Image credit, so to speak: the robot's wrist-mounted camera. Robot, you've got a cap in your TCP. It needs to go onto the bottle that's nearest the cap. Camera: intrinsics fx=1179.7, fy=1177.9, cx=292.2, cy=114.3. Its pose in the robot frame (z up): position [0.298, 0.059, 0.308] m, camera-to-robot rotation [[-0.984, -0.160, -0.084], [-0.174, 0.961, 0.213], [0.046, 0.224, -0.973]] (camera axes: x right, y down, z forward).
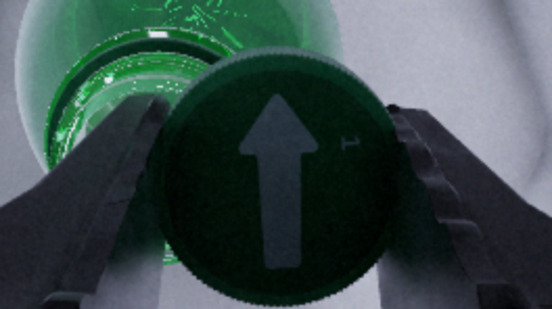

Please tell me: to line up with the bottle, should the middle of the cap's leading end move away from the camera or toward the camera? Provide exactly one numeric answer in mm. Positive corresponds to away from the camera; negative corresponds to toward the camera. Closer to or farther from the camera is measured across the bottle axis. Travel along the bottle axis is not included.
+3

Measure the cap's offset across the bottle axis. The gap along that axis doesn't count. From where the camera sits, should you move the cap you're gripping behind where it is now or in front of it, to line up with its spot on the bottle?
Behind

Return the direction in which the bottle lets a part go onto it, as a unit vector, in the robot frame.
[0.00, 0.00, -1.00]

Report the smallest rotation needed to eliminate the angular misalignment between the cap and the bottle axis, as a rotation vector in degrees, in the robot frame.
[-6, -2, 0]

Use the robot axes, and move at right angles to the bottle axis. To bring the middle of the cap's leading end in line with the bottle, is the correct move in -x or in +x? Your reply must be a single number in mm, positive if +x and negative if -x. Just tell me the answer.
+15

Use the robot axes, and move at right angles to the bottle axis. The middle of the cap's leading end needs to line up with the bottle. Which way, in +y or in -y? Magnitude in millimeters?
+y, 5 mm

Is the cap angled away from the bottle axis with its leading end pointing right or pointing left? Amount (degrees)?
Right, 1.3°

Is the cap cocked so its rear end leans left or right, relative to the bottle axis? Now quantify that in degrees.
Left, 1.3°

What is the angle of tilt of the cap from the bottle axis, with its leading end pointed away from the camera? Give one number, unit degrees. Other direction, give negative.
+6.3

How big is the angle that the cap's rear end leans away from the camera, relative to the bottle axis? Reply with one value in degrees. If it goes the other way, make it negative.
-6.3
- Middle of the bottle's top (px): (154, 174)
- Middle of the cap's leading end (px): (277, 166)
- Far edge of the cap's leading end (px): (269, 284)
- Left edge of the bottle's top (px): (55, 168)
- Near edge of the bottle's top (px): (159, 78)
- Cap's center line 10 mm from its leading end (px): (279, 180)
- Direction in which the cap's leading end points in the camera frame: [-0.03, -0.11, 0.99]
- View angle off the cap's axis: 9.2°
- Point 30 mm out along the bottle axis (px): (134, 255)
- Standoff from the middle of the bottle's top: 4 mm
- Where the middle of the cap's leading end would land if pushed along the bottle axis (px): (276, 158)
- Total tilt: 6.4°
